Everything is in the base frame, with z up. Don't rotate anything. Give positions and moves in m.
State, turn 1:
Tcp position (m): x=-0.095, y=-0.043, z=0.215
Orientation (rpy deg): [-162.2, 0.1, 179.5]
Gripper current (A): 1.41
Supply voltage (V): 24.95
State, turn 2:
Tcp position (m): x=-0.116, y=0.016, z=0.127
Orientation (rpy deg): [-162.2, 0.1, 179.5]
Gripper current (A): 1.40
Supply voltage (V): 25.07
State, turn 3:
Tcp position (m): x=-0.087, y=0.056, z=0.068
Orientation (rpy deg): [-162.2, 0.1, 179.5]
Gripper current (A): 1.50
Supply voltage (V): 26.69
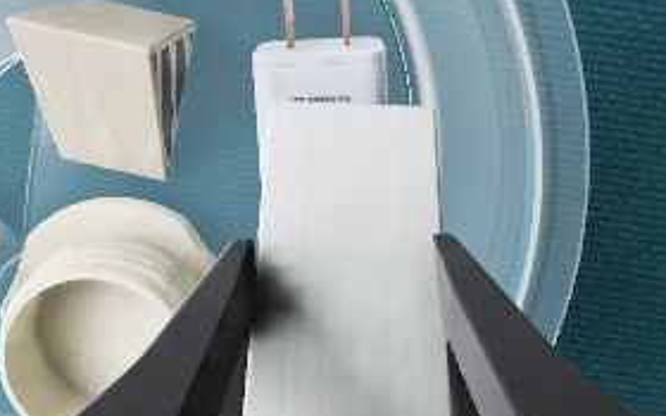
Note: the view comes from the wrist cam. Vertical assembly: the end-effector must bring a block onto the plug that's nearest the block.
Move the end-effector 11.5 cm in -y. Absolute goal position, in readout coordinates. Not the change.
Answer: x=-0.087, y=-0.059, z=0.068
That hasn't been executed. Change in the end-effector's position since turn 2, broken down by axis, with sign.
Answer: x=0.029, y=0.040, z=-0.059
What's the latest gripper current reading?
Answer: 1.50 A
